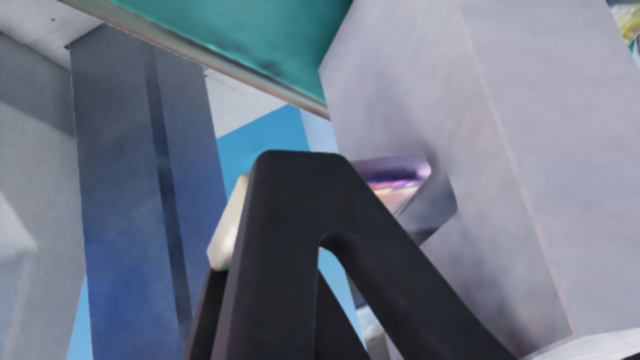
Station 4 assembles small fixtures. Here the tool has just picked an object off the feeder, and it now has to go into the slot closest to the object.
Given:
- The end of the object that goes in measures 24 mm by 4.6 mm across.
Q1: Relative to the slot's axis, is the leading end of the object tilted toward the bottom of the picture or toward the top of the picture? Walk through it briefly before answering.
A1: Leading end at (399, 198)
30 mm back along its center line: (244, 223)
If it were straight, that would be at (236, 208)
The difference has a component of 16.2 px toward the bottom of the picture
At about 6.23 px/mm, that's 16.2 / 6.23 = 2.6 mm
Its back end leans asin(2.6 / 30) = 5° that way, so its leading end points toward the top of the picture
=> up
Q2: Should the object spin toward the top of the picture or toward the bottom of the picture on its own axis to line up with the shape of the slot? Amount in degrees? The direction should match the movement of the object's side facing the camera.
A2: 6° down
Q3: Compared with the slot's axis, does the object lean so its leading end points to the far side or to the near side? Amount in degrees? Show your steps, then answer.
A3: If it were straight, the object would be seen about 62° from end-on
It's seen about 56° from end-on
Its back end leans 62 - 56 = 6° to the near side, so its leading end points to the far side
=> 6° to the far side
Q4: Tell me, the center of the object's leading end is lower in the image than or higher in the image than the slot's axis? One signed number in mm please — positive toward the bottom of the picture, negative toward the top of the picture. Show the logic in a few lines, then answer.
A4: Leading end at (399, 198), slot at (417, 222)
Gap along the axis ≈ 3.5 mm
Pushed straight in, it lands at (416, 197)
Its miss has a component of 25.5 px toward the top of the picture
Scale that way ≈ 5.54 px/mm
Offset = 25.5 / 5.54 = 4.6 mm
=> -4.6
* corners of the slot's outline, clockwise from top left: (446, 167), (459, 210), (393, 269), (383, 233)
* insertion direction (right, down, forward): [0.93, -0.04, 0.37]
